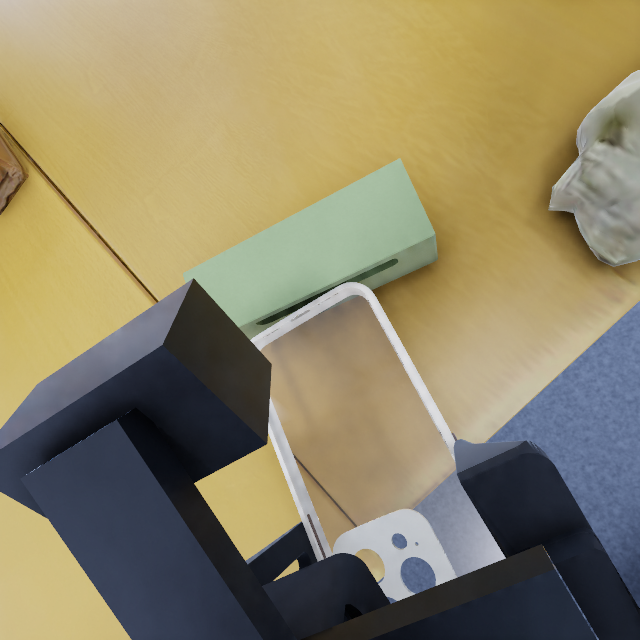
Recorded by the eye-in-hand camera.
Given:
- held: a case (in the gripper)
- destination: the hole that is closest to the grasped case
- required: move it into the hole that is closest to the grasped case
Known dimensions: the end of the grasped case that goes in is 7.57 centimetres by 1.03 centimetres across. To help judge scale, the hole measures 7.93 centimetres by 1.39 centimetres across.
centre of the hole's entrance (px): [325, 294]
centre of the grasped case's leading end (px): [298, 312]
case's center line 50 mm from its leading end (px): [339, 402]
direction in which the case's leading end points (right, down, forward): [-0.41, -0.84, 0.36]
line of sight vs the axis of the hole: 77.2°
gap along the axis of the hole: 3.8 mm
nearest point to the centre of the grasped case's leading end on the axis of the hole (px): [328, 300]
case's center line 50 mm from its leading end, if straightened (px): [334, 406]
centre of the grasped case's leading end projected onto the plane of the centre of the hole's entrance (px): [295, 305]
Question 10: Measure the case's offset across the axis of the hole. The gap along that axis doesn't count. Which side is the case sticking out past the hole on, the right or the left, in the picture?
left
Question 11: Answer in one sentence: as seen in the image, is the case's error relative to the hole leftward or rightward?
Its error is leftward.
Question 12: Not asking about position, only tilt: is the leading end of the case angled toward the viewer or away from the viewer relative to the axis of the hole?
away
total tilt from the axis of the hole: 11.8°
